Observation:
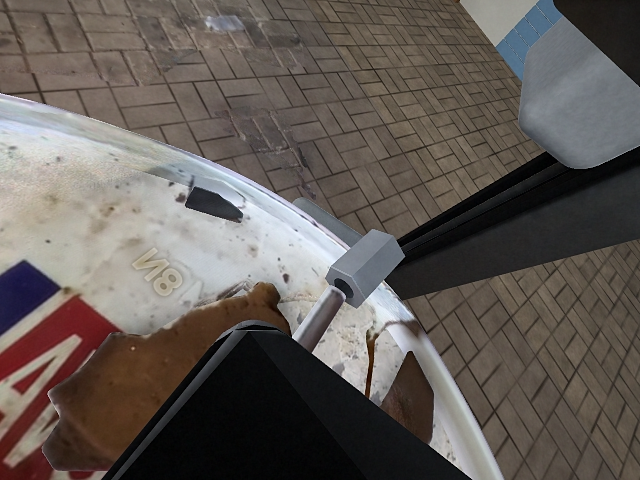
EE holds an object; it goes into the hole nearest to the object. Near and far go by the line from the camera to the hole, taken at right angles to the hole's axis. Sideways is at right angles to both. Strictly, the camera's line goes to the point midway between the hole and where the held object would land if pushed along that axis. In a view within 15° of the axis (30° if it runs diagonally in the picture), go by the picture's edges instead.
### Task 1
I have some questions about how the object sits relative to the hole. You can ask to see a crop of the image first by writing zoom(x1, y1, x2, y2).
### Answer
zoom(290, 260, 400, 370)
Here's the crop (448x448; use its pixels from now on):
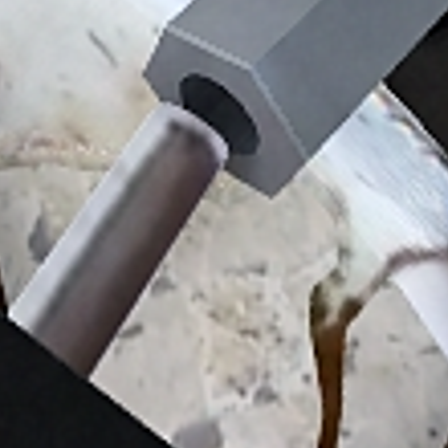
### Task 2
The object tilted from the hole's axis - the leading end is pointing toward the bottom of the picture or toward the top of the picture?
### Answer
up
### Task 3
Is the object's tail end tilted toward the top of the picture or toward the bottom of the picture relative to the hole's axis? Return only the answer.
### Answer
down
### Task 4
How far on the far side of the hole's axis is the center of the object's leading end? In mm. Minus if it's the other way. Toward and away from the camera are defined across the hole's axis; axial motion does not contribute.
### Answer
2.7
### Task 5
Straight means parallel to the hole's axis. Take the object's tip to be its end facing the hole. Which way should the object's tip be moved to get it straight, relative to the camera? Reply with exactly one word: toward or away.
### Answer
away
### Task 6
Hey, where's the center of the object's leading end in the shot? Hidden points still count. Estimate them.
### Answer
(194, 127)
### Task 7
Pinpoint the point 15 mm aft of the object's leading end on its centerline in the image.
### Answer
(108, 256)
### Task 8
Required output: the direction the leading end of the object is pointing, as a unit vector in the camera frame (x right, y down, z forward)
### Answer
[0.57, -0.75, 0.35]
